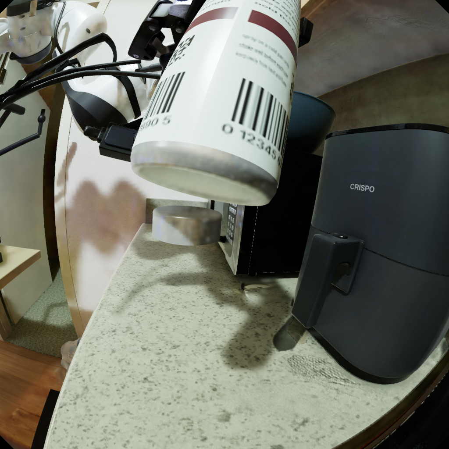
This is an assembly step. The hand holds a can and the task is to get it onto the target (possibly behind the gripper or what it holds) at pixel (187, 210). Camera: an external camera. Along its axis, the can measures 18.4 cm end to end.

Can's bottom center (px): (199, 188)
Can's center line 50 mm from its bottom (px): (230, 79)
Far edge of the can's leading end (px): (195, 196)
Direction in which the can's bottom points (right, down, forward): [-0.23, 0.97, -0.03]
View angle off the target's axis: 81.0°
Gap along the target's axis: 8.5 mm
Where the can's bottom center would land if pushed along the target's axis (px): (197, 212)
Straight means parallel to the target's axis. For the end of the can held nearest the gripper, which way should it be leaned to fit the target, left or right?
left
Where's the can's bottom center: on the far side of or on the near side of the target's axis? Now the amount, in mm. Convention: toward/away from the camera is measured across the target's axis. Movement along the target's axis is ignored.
Hard to tell from this view: probably between 9.0 mm to the near side and 1.0 mm to the far side. A closer look or another angle would help.
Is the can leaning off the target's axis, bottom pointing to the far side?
No
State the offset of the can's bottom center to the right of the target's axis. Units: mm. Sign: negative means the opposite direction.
3.6
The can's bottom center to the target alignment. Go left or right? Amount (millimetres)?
Left, 3.6 mm
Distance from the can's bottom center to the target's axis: 5.0 mm
